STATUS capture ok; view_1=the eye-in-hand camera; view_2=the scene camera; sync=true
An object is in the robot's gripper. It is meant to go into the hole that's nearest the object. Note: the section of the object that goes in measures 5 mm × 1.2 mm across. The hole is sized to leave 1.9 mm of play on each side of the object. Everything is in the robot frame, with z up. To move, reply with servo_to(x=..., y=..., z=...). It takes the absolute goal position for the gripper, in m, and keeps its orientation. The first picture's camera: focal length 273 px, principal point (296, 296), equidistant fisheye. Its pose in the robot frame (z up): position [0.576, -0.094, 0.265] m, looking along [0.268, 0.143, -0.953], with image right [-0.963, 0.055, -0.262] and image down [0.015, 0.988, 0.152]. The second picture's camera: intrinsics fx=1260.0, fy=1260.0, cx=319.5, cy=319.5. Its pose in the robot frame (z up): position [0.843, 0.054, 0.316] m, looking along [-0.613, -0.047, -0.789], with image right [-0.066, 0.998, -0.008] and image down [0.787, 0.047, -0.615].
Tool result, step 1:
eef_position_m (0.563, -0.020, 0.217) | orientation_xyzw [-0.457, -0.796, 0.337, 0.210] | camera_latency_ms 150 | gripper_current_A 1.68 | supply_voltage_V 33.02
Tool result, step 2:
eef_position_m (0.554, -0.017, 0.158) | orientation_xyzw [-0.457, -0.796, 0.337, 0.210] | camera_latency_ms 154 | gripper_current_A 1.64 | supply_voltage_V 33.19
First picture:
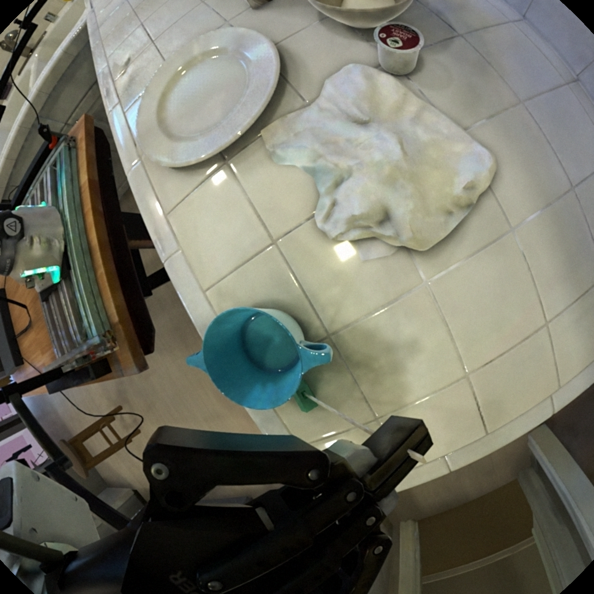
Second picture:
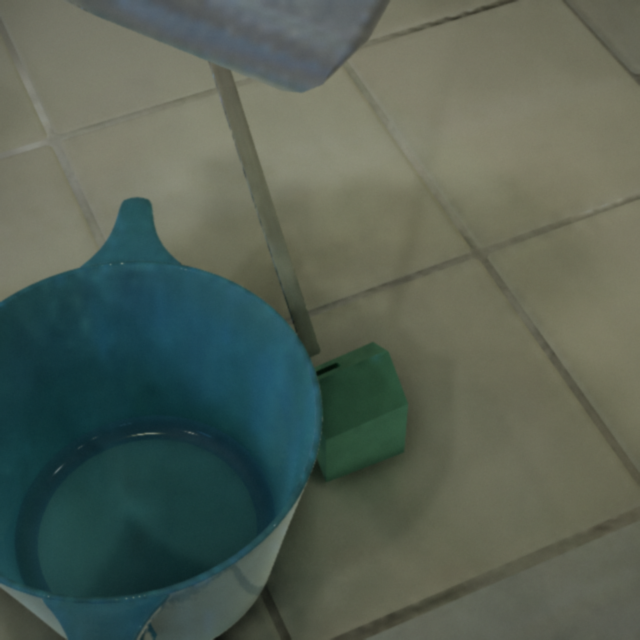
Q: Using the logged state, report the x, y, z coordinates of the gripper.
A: (0.554, -0.017, 0.158)
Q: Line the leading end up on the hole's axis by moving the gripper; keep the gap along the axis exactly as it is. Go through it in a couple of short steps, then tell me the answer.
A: Now at (0.554, -0.017, 0.158)
Move by (-0.001, 0.001, 0.000)
x: 0.554 - 0.001 = 0.553
y: -0.017 + 0.001 = -0.016
z: 0.158 + 0.000 = 0.158
So: servo_to(x=0.553, y=-0.016, z=0.158)
